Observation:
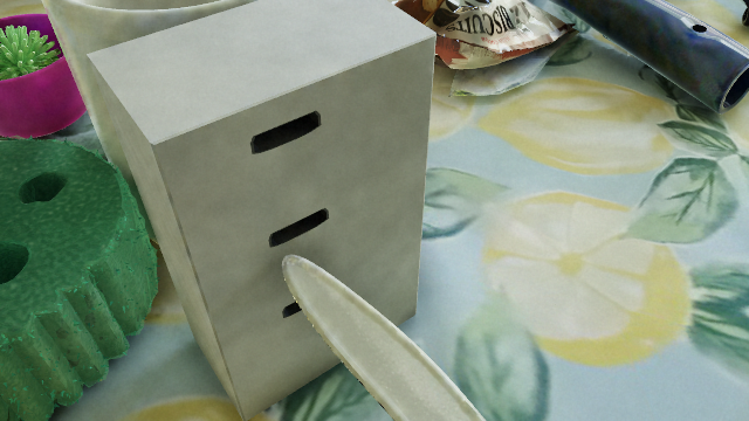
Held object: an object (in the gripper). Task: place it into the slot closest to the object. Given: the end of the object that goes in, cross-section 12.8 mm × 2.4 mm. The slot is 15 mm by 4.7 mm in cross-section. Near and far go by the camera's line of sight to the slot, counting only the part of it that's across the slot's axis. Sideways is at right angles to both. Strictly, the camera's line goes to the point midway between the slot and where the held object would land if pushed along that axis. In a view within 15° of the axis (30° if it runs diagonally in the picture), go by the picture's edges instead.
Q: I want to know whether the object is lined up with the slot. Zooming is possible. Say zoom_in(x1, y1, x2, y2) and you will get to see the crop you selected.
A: zoom_in(200, 190, 430, 420)
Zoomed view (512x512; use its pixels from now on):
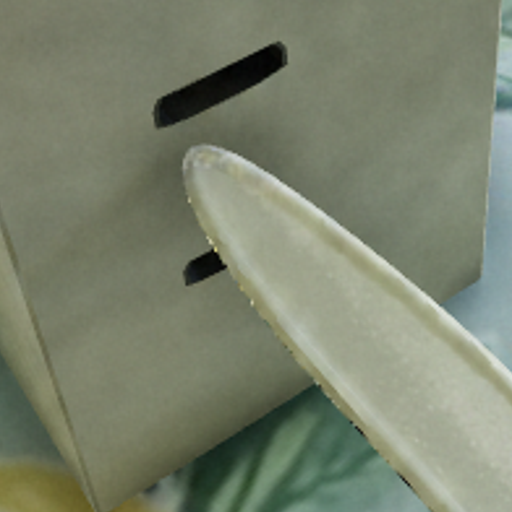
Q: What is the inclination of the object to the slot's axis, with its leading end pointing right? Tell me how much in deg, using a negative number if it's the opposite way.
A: -4
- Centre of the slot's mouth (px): [221, 85]
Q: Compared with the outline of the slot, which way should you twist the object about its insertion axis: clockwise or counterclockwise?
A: Twist it clockwise.
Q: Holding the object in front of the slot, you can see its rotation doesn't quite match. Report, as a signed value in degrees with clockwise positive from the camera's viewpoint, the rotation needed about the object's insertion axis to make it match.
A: +8 degrees
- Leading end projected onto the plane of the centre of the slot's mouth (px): [177, 134]
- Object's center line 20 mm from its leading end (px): [314, 283]
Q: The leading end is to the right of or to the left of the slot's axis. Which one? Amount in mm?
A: 7 mm left
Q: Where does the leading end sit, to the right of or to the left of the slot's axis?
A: Left
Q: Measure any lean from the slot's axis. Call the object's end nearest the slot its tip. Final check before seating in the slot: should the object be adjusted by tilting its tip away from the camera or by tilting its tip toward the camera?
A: It should be adjusted by tilting its tip 13° away from the camera.
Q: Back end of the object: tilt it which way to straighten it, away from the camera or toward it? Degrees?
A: Toward the camera, 13°
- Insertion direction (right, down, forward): [-0.58, -0.58, 0.58]
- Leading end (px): [190, 150]
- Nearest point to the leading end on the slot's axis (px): [234, 100]
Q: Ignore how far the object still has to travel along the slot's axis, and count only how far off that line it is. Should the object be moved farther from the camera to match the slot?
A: No
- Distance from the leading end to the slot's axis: 7 mm
